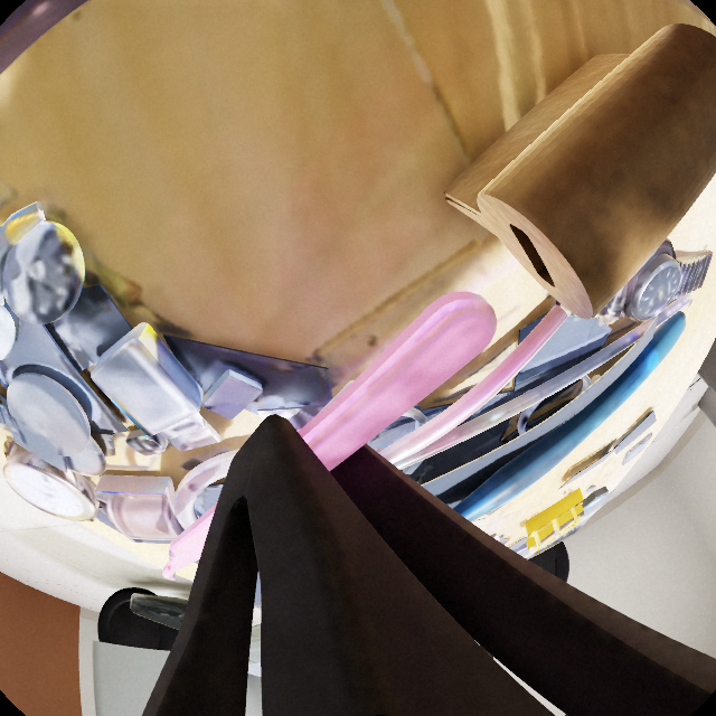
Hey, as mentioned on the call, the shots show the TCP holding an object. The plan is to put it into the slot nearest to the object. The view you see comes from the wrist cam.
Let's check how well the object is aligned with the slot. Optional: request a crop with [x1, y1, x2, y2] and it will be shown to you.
[260, 110, 670, 520]
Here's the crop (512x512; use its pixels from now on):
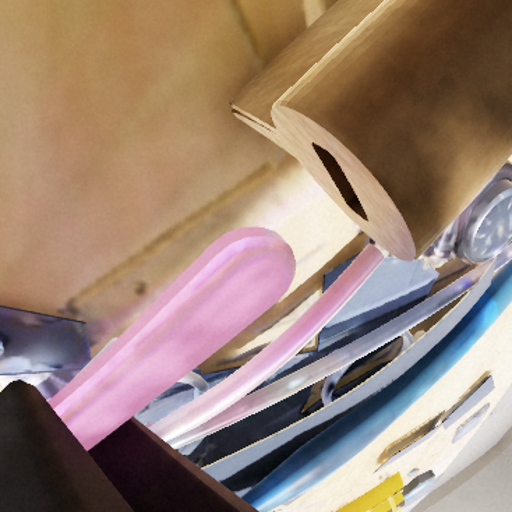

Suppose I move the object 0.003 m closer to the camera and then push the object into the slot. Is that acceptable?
Not yet. That move goes the wrong way. Shift the object 0.003 m farther from the camera. Then slide it straight in.

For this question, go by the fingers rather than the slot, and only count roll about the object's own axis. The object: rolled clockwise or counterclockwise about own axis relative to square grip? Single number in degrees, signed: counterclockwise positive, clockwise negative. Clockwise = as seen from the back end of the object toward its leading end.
-2
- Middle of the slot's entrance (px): (342, 184)
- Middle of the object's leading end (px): (287, 241)
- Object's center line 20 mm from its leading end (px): (154, 358)
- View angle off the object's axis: 88°
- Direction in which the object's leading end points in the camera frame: [0.68, -0.64, -0.36]
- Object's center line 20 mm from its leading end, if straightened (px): (154, 360)
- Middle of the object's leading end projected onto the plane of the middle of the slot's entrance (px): (349, 182)
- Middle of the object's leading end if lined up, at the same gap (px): (284, 240)
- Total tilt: 1°
